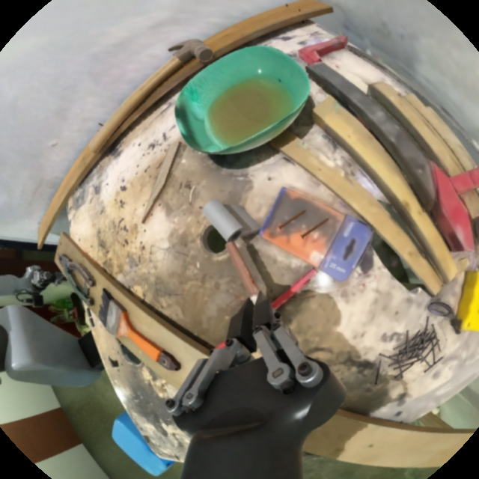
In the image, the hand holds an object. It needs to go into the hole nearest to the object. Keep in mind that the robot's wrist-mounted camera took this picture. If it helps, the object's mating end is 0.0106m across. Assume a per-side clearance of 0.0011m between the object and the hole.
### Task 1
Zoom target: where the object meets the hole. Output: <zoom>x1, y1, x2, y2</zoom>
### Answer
<zoom>190, 200, 290, 300</zoom>
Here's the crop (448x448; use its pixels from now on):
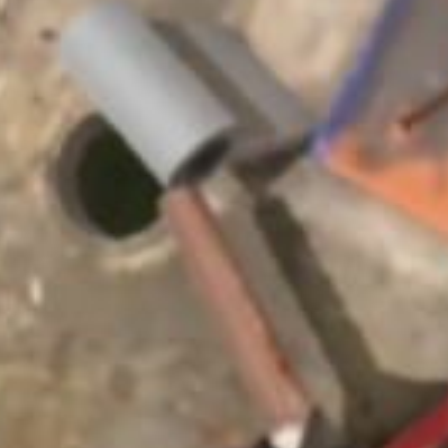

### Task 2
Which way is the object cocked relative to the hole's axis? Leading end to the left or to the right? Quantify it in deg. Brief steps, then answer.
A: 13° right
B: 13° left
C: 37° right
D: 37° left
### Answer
Leading end at (177, 193)
50 mm back along its center line: (282, 402)
If it were straight, that would be at (329, 371)
The difference has a component of 55.4 px to the left
At about 4.96 px/mm, that's 55.4 / 4.96 = 11.2 mm
Its tail end leans asin(11.2 / 50) = 13° that way, so its leading end points to the right
Answer: A
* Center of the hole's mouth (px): (207, 159)
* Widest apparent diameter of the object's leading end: 46 px
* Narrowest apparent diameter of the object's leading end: 15 px
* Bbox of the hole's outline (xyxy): [183, 138, 230, 180]
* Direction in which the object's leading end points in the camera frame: [-0.44, -0.84, 0.33]
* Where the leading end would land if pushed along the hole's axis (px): (171, 186)
